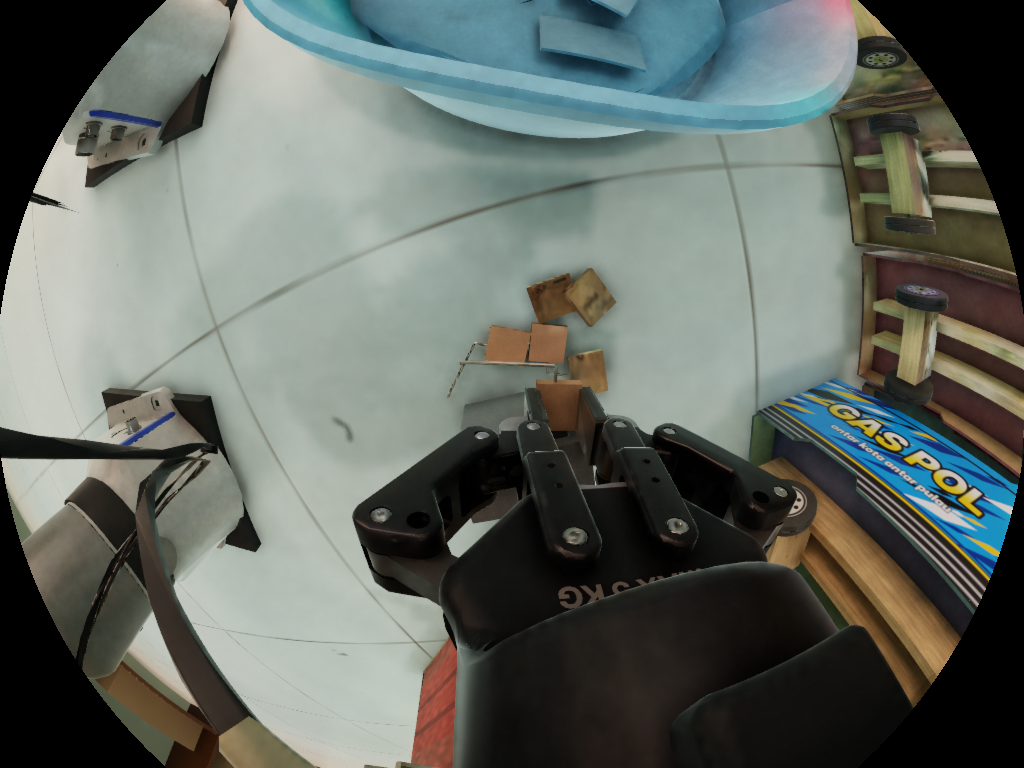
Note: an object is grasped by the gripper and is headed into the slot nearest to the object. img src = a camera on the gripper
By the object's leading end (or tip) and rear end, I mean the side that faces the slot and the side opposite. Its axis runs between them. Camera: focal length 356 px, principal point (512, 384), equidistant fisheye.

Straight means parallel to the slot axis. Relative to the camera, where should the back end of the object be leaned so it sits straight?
Away from the camera

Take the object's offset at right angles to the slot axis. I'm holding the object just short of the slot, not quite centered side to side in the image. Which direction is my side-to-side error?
Rightward.

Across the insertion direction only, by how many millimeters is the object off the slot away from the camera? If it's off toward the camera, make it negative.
-2 mm

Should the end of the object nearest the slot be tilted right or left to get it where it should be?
right

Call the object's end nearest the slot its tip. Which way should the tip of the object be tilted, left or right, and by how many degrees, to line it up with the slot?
Right, 14 degrees
